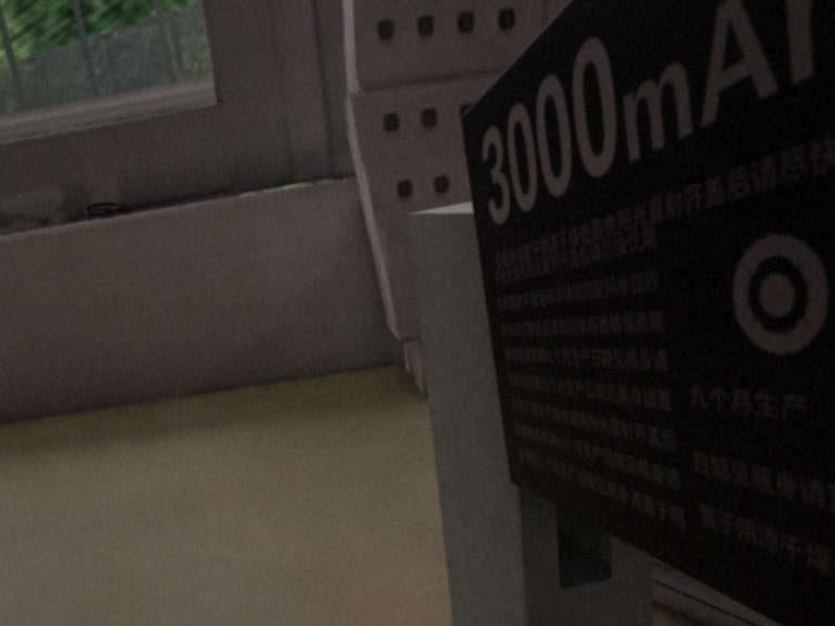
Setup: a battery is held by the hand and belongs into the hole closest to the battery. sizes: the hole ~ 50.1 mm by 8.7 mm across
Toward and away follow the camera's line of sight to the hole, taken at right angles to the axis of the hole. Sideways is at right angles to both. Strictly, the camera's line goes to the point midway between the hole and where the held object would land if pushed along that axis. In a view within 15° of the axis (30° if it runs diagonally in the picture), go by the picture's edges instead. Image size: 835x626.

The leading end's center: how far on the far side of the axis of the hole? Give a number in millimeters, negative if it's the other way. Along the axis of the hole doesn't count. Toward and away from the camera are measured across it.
-24
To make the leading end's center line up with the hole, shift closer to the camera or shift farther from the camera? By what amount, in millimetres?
farther, 24 mm
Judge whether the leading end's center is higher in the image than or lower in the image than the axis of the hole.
higher
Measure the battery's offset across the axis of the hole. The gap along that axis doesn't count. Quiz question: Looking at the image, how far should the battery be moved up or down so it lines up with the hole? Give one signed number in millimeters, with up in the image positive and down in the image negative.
-13 mm
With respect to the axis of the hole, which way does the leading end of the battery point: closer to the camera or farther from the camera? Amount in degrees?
farther, 7°
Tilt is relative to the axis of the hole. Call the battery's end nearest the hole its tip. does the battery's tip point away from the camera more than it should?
yes
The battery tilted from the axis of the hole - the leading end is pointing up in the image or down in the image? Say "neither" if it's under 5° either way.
down
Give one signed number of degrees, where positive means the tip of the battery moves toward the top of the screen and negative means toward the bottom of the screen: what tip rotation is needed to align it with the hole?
9
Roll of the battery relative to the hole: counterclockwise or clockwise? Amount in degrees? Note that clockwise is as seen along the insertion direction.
clockwise, 1°
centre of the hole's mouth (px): (581, 442)
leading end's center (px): (507, 302)
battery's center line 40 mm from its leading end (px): (744, 264)
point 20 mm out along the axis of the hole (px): (670, 498)
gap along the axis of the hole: 6 mm
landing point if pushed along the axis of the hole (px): (489, 297)
